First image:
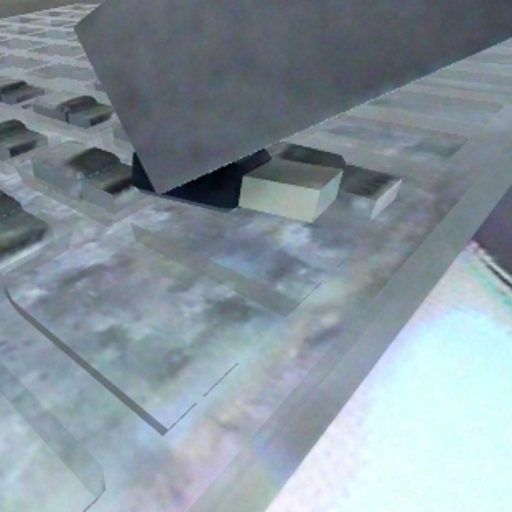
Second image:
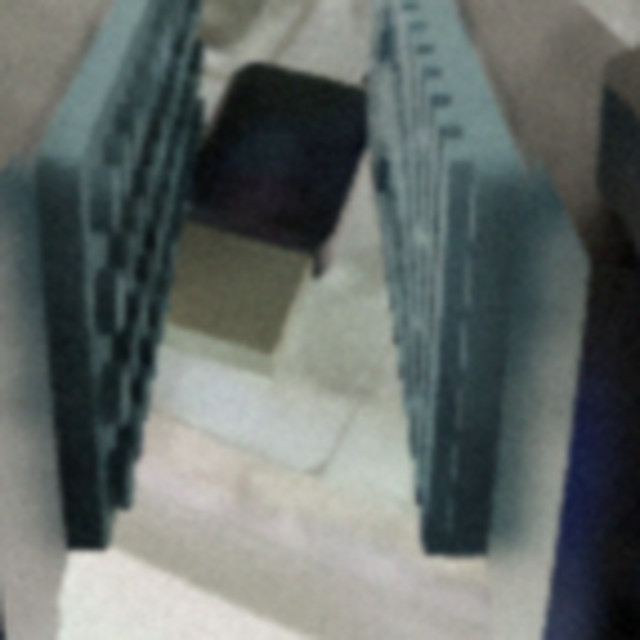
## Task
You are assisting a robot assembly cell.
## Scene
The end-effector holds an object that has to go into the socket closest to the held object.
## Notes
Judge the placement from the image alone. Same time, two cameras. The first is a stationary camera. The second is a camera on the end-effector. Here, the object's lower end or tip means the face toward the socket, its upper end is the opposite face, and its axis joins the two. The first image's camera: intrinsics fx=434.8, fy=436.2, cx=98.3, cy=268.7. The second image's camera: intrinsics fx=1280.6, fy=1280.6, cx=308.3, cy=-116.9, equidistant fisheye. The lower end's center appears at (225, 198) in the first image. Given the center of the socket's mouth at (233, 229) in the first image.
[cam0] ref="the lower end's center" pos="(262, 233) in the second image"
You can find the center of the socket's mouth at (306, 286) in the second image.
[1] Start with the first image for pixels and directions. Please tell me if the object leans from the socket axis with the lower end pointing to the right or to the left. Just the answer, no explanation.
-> Left

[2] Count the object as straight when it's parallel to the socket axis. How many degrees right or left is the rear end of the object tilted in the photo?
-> 2° right.

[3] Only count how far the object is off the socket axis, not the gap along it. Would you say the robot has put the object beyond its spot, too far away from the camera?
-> No

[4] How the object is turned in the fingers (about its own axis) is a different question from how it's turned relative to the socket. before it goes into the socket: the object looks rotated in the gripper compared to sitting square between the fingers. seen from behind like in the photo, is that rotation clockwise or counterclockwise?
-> clockwise

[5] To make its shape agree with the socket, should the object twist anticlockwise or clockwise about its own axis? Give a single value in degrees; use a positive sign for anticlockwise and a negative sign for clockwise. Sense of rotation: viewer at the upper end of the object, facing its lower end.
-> -9

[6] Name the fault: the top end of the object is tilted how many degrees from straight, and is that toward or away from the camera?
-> 10 degrees away from the camera

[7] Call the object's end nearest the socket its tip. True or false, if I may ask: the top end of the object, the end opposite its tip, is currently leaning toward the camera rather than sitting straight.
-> False

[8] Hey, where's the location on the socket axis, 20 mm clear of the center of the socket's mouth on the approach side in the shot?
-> (247, 111)

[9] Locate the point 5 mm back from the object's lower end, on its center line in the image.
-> (229, 166)

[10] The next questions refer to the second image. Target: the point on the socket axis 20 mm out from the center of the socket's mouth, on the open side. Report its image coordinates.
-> (265, 159)

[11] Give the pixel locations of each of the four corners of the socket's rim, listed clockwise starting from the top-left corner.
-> (298, 125), (474, 176), (316, 478), (126, 398)

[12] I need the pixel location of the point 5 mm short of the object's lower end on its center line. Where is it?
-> (261, 201)

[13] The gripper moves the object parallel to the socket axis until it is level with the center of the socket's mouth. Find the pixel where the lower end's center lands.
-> (277, 275)

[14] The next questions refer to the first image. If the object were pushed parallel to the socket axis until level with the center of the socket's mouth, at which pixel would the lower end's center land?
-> (221, 236)
